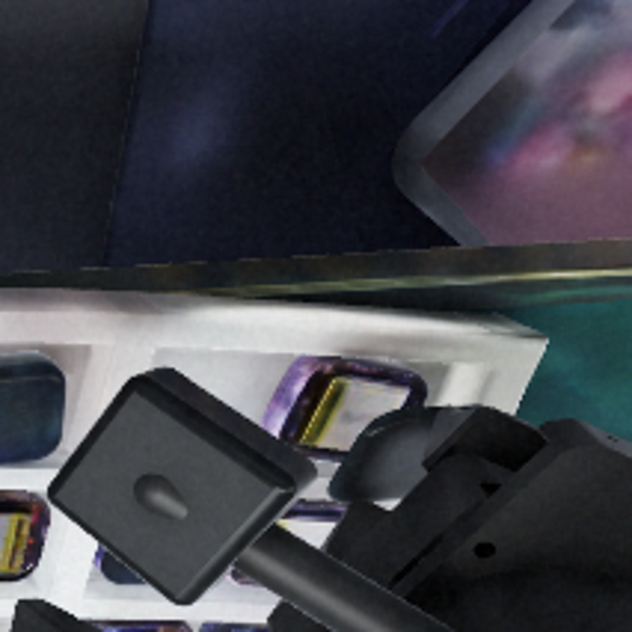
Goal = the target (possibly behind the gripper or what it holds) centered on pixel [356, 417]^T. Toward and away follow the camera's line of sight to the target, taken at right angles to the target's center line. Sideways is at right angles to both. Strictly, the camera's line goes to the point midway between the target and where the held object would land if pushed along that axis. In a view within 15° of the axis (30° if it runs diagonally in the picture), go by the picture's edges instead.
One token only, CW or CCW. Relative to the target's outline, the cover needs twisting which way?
CW
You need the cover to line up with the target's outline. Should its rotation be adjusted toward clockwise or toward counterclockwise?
It should be adjusted toward clockwise.
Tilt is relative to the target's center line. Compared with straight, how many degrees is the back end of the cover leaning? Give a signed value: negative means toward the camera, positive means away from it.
+11°
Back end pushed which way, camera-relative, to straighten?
Toward the camera.
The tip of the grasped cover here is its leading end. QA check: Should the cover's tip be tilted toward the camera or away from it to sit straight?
The tip should be tilted 11° away from the camera.
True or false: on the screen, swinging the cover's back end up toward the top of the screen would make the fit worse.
False
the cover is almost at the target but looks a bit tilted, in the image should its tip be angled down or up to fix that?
its tip should be angled down.
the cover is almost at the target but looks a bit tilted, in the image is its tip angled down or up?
its tip is angled up.
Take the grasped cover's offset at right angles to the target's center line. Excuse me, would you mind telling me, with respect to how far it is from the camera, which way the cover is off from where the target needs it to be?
Too near the camera
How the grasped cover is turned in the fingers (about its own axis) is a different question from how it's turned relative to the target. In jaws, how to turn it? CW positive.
+16°
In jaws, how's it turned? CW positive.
-16°
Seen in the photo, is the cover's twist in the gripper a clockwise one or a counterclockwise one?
It's a counterclockwise twist.
